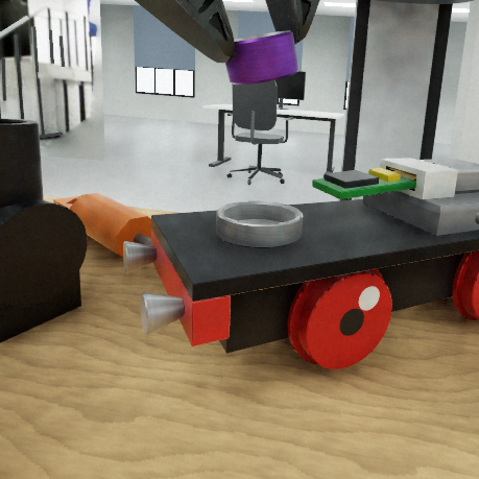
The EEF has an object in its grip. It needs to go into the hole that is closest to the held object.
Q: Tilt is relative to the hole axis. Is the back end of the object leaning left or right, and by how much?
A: Left, 14°
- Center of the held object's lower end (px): (264, 77)
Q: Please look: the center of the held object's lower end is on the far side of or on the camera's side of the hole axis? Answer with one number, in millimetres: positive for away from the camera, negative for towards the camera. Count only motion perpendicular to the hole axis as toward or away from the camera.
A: 1.9
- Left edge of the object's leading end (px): (230, 83)
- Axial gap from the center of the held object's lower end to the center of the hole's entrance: 35.4 mm
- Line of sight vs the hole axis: 73 degrees
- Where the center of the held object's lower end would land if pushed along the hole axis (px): (259, 209)
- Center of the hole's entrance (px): (260, 211)
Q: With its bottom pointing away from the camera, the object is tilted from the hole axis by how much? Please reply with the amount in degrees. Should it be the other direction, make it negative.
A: 9
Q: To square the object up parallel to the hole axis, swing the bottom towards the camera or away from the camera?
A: Towards
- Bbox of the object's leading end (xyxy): [230, 69, 299, 85]
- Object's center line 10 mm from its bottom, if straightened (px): (266, 36)
